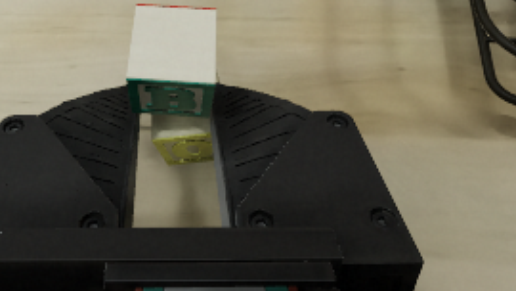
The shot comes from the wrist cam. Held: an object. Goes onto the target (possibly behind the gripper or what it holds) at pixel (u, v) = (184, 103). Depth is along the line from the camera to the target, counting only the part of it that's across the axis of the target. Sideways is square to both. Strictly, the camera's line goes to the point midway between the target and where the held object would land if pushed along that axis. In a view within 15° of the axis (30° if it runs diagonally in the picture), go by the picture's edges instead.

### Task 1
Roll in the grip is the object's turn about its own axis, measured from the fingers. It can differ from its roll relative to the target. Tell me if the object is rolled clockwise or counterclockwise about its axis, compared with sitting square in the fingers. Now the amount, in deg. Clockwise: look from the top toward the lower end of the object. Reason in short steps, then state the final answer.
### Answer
Across its lower end, its midline runs from [136, 76] to [210, 81]
Square in the fingers, that would run from [136, 79] to [210, 78]
So it's rolled about 5° clockwise
Answer: clockwise, 5 deg
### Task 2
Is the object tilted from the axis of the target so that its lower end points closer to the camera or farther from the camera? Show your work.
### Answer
Lower end at [173, 78]
20 mm back along its center line: [173, 54]
If it were straight, that would be at [161, 51]
The difference has a component of 7.0 px closer to the camera
At about 2.29 px/mm, that's 7.0 / 2.29 = 3.1 mm
Its top leans asin(3.1 / 20) = 9° that way, so its lower end points farther from the camera
Answer: farther
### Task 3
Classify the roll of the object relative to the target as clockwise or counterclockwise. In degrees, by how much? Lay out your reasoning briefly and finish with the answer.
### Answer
Across its lower end, its midline runs from [136, 76] to [210, 81]
Matched to the target, that would run from [136, 80] to [210, 77]
So it's rolled about 6° clockwise
Answer: clockwise, 6 deg
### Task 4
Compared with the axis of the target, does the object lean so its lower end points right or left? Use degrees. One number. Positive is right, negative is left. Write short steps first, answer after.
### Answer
Lower end at [173, 78]
20 mm back along its center line: [173, 54]
If it were straight, that would be at [161, 51]
The difference has a component of 10.1 px right
At about 2.79 px/mm, that's 10.1 / 2.79 = 3.6 mm
Its top leans asin(3.6 / 20) = 10° that way, so its lower end points left
Answer: -10
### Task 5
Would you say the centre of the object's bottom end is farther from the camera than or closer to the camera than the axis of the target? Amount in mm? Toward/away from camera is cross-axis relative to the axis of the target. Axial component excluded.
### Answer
farther, 0.5 mm
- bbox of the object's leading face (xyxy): [132, 43, 211, 118]
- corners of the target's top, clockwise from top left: [151, 76], [215, 67], [222, 133], [151, 141]
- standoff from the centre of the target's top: 20.3 mm
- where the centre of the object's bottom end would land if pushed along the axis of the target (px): [184, 102]
